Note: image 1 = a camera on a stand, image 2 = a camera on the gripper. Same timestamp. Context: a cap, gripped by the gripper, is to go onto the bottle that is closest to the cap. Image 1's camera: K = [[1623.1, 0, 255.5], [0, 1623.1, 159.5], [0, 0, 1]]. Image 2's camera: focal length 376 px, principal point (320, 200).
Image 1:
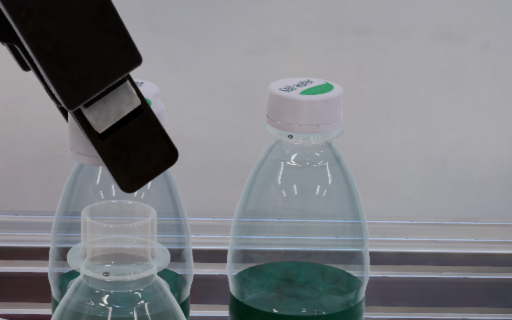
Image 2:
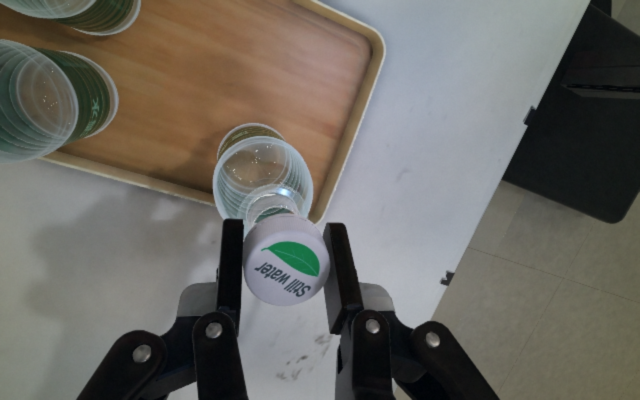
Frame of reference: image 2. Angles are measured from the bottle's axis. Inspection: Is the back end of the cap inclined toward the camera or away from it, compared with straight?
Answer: The back end is inclined 3° away from the camera.

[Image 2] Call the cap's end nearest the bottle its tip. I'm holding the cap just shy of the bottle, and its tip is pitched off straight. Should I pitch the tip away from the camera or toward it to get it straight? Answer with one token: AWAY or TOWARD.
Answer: AWAY

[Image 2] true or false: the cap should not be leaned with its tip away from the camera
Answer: false

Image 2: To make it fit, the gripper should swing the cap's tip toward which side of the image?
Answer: Left

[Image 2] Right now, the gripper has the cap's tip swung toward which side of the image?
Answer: Right
